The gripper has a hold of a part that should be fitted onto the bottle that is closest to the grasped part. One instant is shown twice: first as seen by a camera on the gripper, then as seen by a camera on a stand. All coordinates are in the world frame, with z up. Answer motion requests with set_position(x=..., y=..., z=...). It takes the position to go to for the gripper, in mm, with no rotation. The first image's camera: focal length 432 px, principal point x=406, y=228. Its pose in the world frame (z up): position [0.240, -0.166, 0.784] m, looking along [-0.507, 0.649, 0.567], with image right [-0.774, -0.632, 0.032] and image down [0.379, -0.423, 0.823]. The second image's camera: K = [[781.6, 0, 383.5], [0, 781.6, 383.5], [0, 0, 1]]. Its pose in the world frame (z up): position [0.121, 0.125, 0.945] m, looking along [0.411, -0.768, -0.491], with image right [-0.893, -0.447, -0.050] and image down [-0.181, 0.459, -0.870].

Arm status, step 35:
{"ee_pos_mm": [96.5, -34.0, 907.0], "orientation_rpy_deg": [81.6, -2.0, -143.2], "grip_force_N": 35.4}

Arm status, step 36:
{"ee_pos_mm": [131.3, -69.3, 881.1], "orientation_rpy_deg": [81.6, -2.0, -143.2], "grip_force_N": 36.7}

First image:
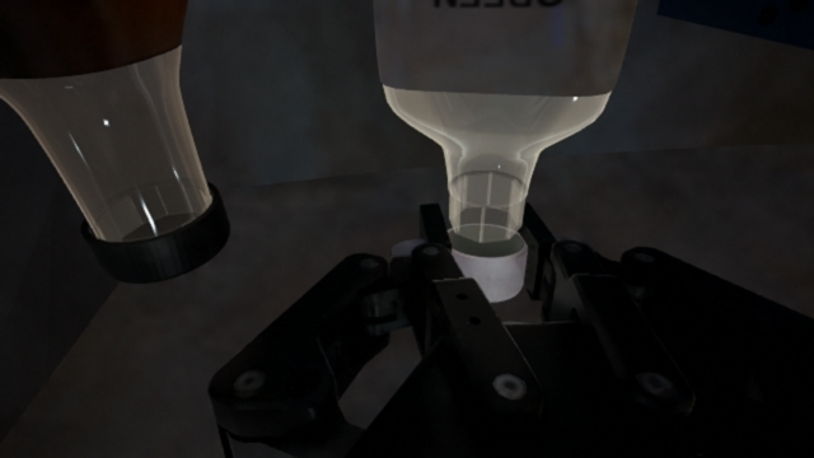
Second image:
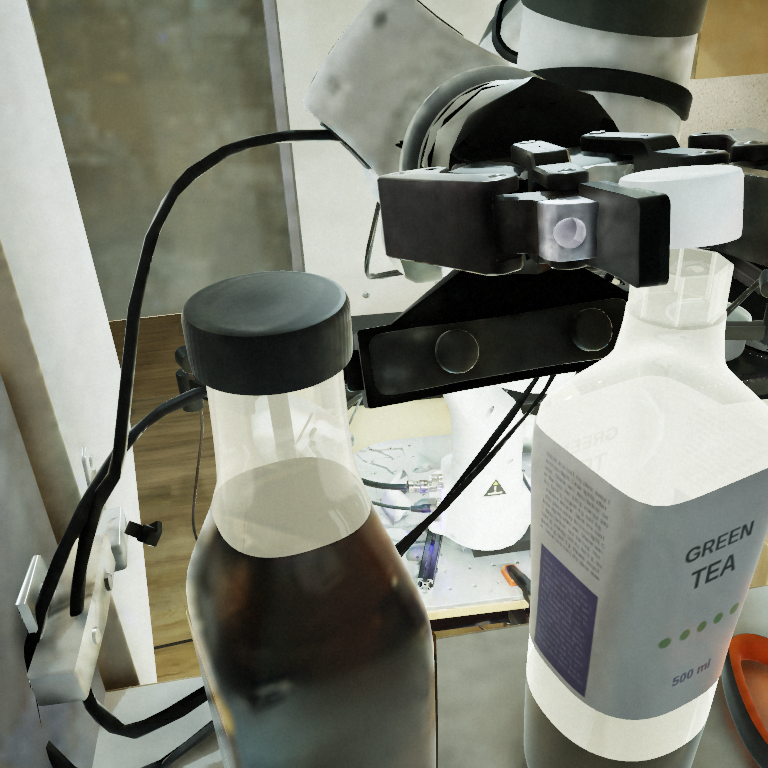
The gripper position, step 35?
[96.5, -34.0, 907.0]
